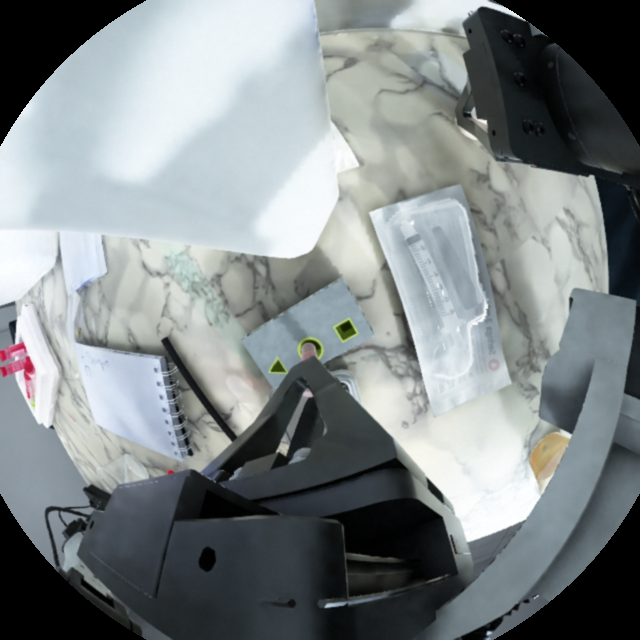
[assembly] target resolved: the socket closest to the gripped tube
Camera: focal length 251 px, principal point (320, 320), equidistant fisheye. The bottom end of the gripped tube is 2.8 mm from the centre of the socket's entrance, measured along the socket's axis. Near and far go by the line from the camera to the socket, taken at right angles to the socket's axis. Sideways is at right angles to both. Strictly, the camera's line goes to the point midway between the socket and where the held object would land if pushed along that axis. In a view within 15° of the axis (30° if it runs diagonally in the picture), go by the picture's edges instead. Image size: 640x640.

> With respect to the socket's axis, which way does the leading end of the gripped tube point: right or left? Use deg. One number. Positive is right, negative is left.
-15
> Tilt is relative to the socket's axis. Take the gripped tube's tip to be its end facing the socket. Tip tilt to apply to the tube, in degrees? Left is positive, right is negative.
-15°
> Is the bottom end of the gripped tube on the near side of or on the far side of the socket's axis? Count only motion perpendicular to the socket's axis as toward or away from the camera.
Near side
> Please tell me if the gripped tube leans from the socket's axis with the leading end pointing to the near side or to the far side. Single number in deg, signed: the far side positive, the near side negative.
-8
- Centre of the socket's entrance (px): (310, 349)
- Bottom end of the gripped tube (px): (308, 348)
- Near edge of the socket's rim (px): (314, 340)
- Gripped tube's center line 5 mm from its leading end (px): (309, 353)
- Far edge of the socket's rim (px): (306, 359)
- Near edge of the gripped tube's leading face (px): (311, 343)
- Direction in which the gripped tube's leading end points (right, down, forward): [-0.09, -0.43, 0.90]
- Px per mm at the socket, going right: 1.7
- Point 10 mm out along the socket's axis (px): (308, 355)
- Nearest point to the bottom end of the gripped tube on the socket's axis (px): (309, 351)
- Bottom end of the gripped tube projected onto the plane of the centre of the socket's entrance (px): (309, 347)
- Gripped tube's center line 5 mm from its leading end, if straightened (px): (307, 351)
